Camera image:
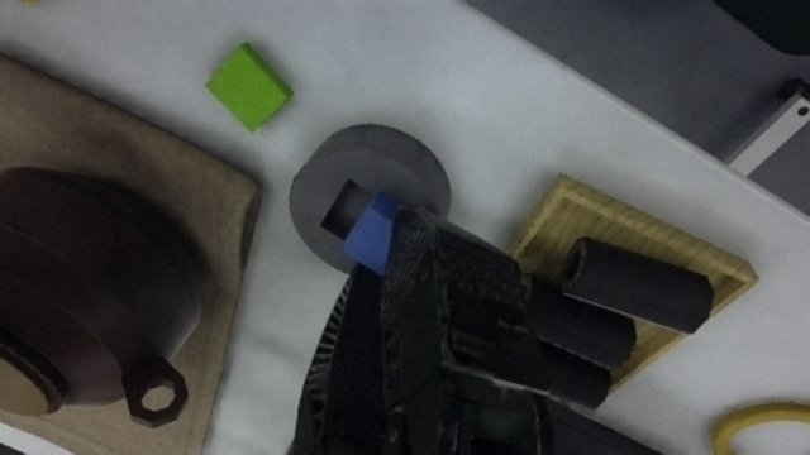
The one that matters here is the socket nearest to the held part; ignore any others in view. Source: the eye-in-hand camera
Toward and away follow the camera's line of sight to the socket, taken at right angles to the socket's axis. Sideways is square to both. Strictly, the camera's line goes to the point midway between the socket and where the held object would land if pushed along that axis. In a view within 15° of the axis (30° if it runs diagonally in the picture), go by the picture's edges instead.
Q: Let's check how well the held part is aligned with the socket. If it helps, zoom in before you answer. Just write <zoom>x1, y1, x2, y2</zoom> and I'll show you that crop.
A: <zoom>240, 50, 530, 340</zoom>
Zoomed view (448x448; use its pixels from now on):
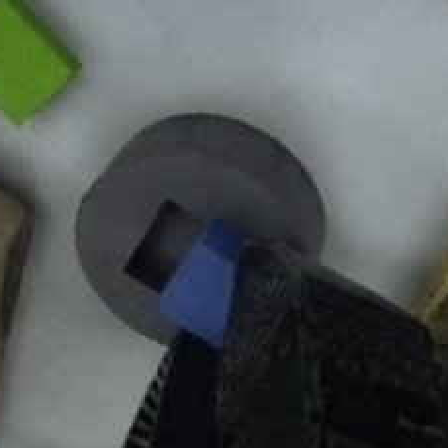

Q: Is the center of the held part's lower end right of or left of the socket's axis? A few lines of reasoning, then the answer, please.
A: Leading end at [233, 275], socket at [190, 265]
Gap along the axis ≈ 3.2 mm
Pushed straight in, it lands at [236, 268]
Its miss has a component of 43.0 px right
Scale that way ≈ 4.09 px/mm
Offset = 43.0 / 4.09 = 10.5 mm
Answer: Right

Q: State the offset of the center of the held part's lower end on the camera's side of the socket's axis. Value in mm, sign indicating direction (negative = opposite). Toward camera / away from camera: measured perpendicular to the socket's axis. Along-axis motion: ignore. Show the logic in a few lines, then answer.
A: Leading end at [233, 275], socket at [190, 265]
Gap along the axis ≈ 3.2 mm
Pushed straight in, it lands at [236, 268]
Its miss has a component of 16.6 px toward the camera
Scale that way ≈ 3.18 px/mm
Offset = 16.6 / 3.18 = 5.2 mm
Answer: 5.2

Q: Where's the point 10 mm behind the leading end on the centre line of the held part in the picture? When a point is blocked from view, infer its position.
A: [223, 300]

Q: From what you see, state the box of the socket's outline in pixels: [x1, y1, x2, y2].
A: [122, 198, 263, 325]

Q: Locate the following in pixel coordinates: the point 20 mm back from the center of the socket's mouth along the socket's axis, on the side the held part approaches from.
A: [164, 315]
